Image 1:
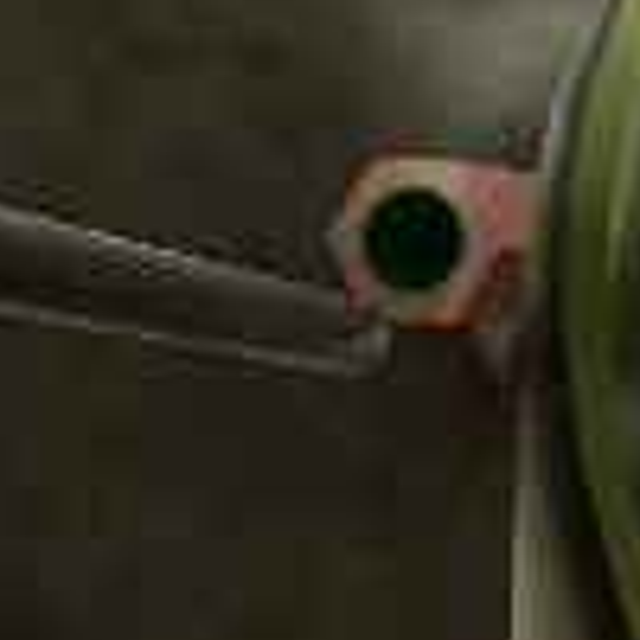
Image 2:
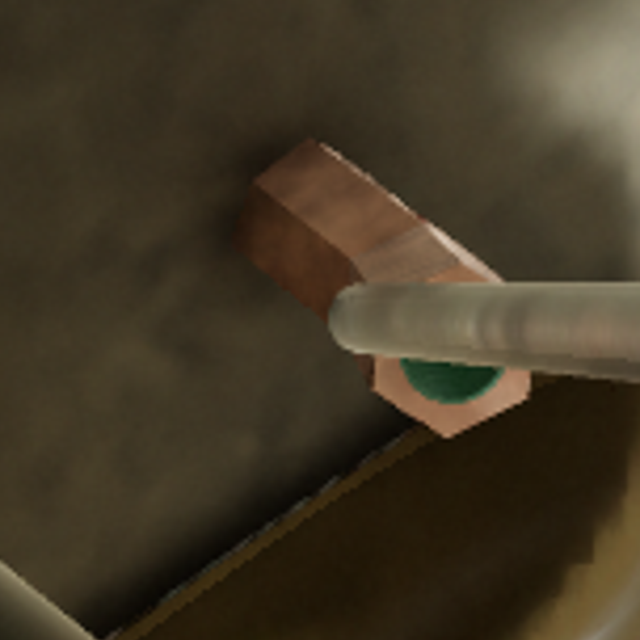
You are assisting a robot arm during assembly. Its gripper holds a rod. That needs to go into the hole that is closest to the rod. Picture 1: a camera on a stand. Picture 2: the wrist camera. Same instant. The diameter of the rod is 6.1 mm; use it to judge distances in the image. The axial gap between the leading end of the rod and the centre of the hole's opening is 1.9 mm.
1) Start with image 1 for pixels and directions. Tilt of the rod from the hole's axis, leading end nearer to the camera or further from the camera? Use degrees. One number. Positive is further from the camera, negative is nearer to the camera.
-7
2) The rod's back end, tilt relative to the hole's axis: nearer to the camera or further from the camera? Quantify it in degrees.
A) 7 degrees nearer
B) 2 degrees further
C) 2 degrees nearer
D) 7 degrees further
D
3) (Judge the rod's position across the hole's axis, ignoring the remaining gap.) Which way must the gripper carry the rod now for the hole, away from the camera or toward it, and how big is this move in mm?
Toward the camera, 3.4 mm.
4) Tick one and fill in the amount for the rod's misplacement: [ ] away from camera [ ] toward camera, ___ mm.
Away from camera, 3.4 mm
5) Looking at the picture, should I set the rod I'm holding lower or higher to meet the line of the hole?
higher
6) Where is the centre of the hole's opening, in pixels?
(413, 240)
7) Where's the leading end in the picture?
(364, 339)
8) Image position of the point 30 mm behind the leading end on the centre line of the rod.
(96, 281)
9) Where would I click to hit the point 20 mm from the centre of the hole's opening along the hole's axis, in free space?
(285, 231)
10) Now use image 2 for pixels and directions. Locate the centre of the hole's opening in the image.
(454, 351)
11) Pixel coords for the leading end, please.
(360, 318)
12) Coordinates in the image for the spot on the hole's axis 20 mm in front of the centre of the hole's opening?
(482, 387)
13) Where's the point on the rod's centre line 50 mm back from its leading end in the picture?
(532, 327)
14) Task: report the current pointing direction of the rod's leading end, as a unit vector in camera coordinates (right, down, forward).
[-0.45, 0.00, 0.89]
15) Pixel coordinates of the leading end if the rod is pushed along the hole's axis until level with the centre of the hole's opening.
(358, 315)
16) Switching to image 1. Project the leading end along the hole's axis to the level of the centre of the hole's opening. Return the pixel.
(375, 338)
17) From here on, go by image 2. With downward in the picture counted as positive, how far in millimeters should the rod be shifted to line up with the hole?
+3.7 mm
